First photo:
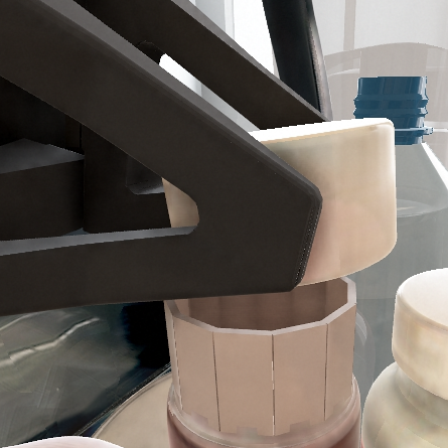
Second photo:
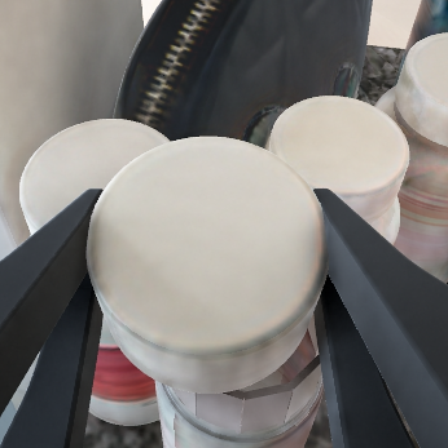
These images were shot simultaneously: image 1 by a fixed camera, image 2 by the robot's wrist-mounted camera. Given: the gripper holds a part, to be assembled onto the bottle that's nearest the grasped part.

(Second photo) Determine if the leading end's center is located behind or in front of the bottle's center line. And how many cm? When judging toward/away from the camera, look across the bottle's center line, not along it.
0.20 cm behind

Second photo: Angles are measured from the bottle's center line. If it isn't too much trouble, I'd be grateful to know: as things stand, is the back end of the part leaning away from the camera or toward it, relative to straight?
Toward

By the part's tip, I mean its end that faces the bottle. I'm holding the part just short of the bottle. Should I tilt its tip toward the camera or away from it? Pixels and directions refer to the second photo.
Toward the camera.
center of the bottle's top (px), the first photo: (260, 288)
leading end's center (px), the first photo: (286, 252)
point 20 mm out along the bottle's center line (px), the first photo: (257, 175)
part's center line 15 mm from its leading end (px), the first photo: (277, 171)
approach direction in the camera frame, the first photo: [0.01, 0.93, 0.38]
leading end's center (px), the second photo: (208, 285)
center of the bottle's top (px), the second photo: (246, 309)
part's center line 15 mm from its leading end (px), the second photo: (208, 251)
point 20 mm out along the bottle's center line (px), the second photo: (252, 253)
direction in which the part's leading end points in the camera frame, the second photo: [0.00, 0.59, 0.81]
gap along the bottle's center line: 0.46 cm
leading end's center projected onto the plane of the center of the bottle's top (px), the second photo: (208, 297)
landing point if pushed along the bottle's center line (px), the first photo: (286, 275)

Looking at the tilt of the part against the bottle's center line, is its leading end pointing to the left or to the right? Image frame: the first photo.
right

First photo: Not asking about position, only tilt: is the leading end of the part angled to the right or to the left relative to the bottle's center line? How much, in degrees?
6° right
